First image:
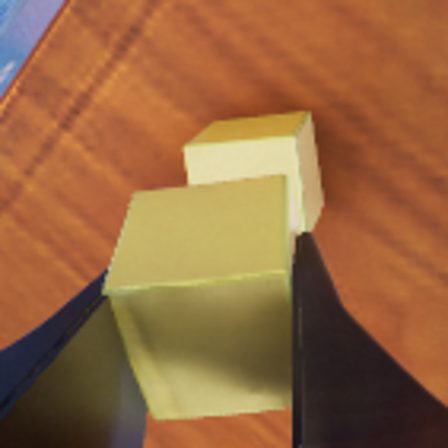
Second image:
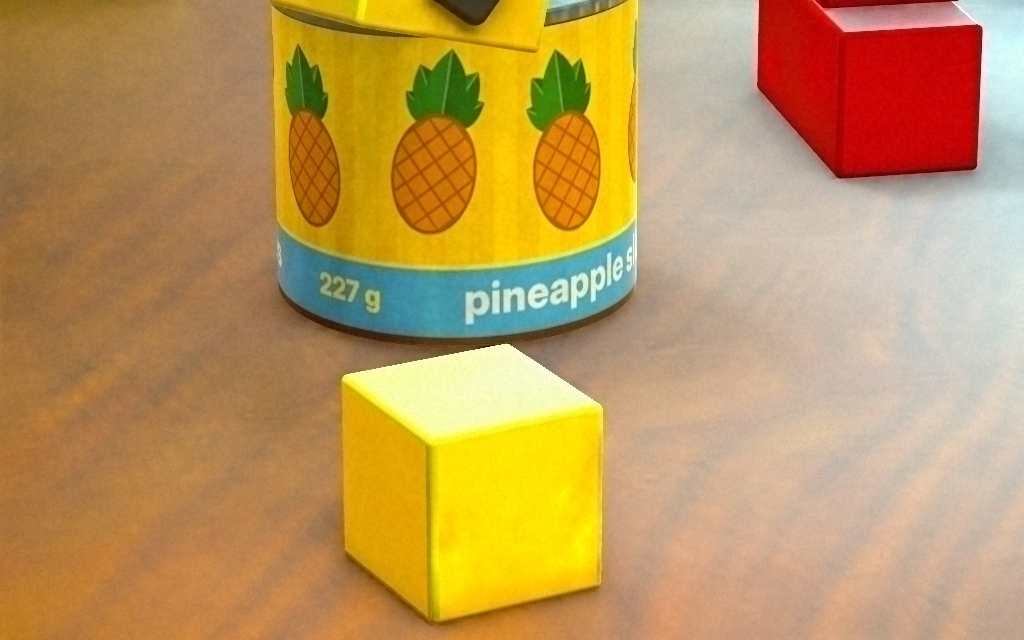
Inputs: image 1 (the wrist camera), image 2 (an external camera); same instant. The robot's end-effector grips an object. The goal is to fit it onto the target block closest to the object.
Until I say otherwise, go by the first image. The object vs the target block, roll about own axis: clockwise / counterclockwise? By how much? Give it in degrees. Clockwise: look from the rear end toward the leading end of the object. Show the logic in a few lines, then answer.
Across its leading end, its midline runs from [152, 256] to [301, 237]
Matched to the target block, that would run from [152, 256] to [301, 238]
So it's rolled about 1° counterclockwise
=> counterclockwise, 1 degree
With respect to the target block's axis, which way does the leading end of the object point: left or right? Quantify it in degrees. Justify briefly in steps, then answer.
Leading end at [226, 248]
20 mm back along its center line: [218, 317]
If it were straight, that would be at [197, 292]
The difference has a component of 20.0 px right
At about 5.86 px/mm, that's 20.0 / 5.86 = 3.4 mm
Its rear end leans asin(3.4 / 20) = 10° that way, so its leading end points left
=> left, 10 degrees
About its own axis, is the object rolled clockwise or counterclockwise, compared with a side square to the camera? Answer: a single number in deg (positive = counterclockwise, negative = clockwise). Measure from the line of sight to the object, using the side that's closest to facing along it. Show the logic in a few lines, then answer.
Across its leading end, its midline runs from [152, 256] to [301, 237]
Square to the camera, that would run from [150, 239] to [301, 255]
So it's rolled about 16° counterclockwise
=> +16
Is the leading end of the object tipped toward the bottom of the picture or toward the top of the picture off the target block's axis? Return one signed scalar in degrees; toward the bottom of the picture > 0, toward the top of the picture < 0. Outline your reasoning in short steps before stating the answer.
Leading end at [226, 248]
20 mm back along its center line: [218, 317]
If it were straight, that would be at [197, 292]
The difference has a component of 25.6 px toward the bottom of the picture
At about 5.25 px/mm, that's 25.6 / 5.25 = 4.9 mm
Its rear end leans asin(4.9 / 20) = 14° that way, so its leading end points toward the top of the picture
=> -14
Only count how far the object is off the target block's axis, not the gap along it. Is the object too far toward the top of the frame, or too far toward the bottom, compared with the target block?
Too far toward the top
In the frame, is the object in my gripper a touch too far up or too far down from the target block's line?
up
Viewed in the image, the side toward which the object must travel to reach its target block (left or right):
Left
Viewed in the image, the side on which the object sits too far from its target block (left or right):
Right
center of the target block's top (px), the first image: [245, 194]
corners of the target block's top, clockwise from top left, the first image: [181, 145], [294, 134], [309, 243], [198, 250]
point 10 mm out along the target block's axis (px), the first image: [236, 207]
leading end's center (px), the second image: [402, 28]
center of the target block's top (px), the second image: [470, 389]
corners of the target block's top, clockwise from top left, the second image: [337, 374], [508, 340], [606, 404], [429, 441]
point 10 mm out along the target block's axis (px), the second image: [470, 325]
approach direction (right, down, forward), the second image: [0.00, 0.93, 0.35]
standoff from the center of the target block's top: 53.6 mm
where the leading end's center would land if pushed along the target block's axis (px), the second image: [405, 376]
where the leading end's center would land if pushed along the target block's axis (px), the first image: [276, 169]
